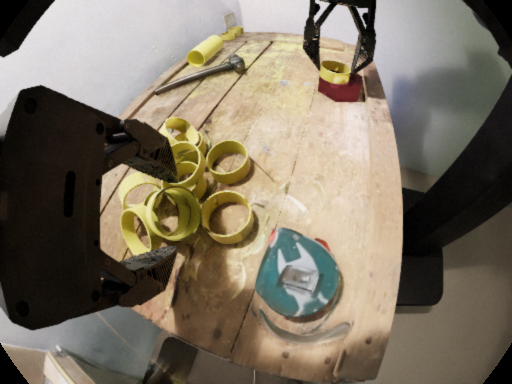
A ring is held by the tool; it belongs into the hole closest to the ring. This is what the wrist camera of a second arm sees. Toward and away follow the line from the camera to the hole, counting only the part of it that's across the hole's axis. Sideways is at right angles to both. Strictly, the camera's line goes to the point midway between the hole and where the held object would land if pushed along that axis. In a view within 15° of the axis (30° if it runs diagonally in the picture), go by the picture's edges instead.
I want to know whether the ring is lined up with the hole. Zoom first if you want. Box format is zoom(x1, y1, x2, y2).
zoom(270, 30, 370, 130)
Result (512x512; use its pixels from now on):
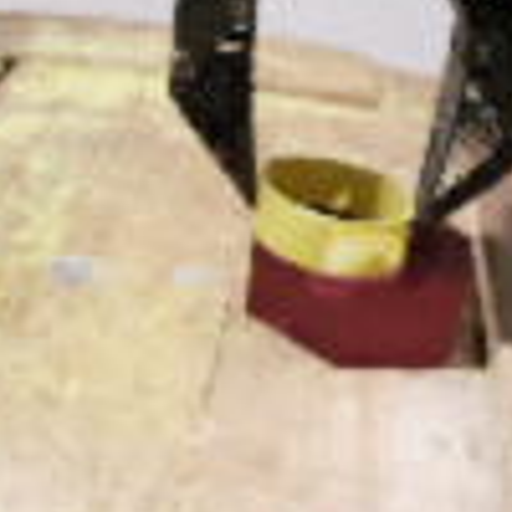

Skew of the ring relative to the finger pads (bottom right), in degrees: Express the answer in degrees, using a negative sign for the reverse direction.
0

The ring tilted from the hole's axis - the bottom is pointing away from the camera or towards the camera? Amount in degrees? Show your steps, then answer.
If it were straight, the ring would be seen about 65° from end-on
It's seen about 62° from end-on
Its rear end leans 65 - 62 = 3° towards the camera, so its bottom points away from the camera
So: Away, 3°
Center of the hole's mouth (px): x=369, y=231
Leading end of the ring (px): x=328, y=239
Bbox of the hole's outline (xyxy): [290, 198, 446, 269]
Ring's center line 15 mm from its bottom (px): x=334, y=201
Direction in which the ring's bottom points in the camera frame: [0.08, 0.46, 0.88]
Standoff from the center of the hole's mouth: 4.5 mm
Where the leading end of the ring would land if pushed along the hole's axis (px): x=326, y=250
